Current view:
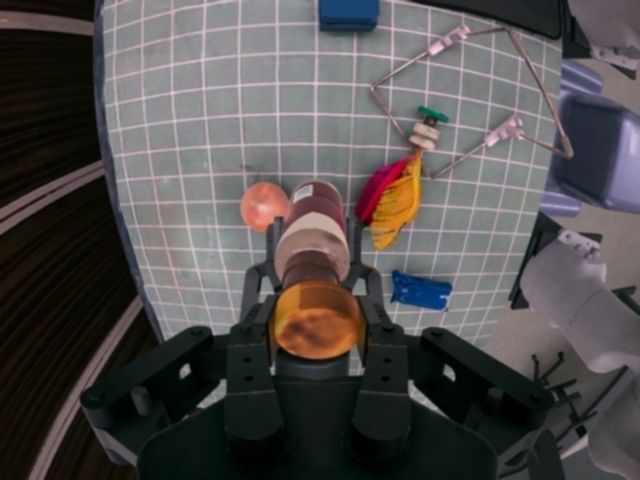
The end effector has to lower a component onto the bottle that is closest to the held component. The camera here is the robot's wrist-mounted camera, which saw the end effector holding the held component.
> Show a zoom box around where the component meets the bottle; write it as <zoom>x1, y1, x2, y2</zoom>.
<zoom>220, 150, 430, 360</zoom>
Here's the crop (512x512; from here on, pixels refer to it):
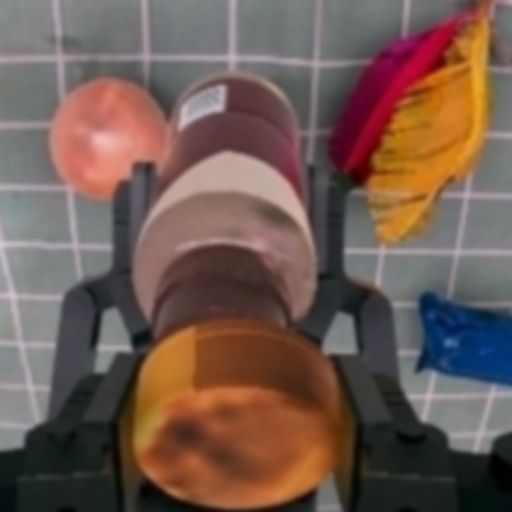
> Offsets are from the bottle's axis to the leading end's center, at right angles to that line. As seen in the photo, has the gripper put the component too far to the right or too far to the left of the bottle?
It has put it too far to the right.
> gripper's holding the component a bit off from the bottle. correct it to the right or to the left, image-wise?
to the left
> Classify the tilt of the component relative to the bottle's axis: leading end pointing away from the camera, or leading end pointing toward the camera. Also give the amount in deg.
toward, 7°
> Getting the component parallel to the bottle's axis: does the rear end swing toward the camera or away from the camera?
toward
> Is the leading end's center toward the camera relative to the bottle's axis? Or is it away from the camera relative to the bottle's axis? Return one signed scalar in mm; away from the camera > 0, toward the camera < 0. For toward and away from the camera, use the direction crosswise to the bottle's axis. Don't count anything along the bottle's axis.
-19.7
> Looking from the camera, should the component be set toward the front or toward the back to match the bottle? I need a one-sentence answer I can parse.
It should be set toward the back.
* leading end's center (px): (237, 391)
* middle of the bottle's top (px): (219, 364)
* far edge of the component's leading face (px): (235, 450)
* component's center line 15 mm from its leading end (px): (238, 450)
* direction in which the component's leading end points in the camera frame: [-0.01, -0.56, 0.83]
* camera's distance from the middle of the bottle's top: 18.2 cm
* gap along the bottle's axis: 32.8 mm
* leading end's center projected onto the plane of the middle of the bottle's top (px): (238, 300)
